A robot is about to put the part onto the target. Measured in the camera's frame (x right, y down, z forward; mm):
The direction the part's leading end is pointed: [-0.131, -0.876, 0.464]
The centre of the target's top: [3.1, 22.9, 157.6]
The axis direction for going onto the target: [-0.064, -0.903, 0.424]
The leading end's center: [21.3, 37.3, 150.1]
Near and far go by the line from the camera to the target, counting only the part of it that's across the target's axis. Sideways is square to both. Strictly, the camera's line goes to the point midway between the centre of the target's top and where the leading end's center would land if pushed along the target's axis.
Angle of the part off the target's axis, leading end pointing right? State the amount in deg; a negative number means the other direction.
-4
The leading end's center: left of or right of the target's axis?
Right
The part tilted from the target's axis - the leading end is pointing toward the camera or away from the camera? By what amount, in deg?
Away, 2°
